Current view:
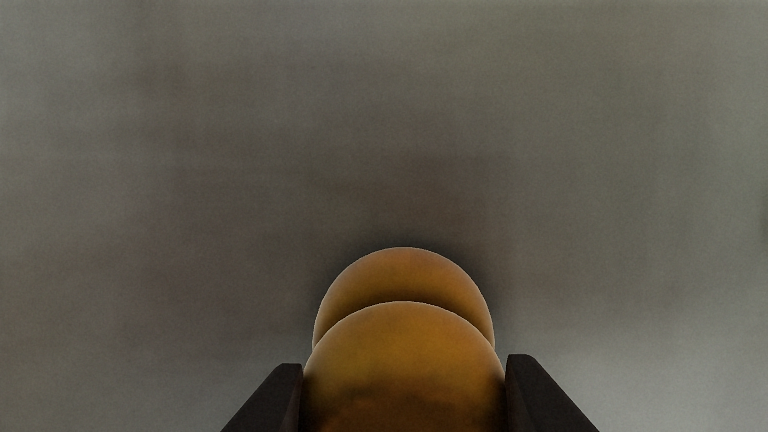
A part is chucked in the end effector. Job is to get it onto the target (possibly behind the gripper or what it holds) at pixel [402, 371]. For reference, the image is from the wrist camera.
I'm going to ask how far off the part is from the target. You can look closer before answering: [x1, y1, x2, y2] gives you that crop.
[240, 72, 600, 432]
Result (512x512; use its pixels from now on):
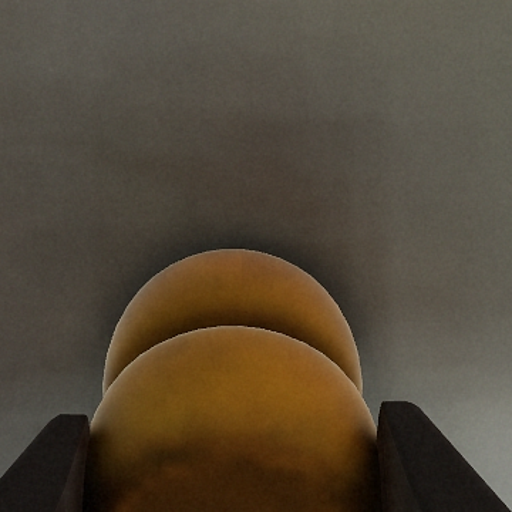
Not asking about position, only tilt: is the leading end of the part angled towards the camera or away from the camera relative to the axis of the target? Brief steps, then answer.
If it were straight, the part would be seen about 31° from end-on
It's seen about 39° from end-on
Its rear end leans 39 - 31 = 8° away from the camera, so its leading end points towards the camera
Answer: Towards
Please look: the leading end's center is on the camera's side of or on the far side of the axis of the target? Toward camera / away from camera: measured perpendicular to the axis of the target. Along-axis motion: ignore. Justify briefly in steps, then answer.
Leading end at (232, 424), target at (231, 426)
Gap along the axis ≈ 5.1 mm
Pushed straight on, it lands at (233, 398)
Its miss has a component of 27.5 px towards the camera
Scale that way ≈ 8.37 px/mm
Offset = 27.5 / 8.37 = 3.3 mm
Answer: Camera's side
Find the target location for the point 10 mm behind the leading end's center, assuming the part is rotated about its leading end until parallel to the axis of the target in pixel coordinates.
(231, 481)
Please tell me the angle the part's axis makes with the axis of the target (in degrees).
8 degrees
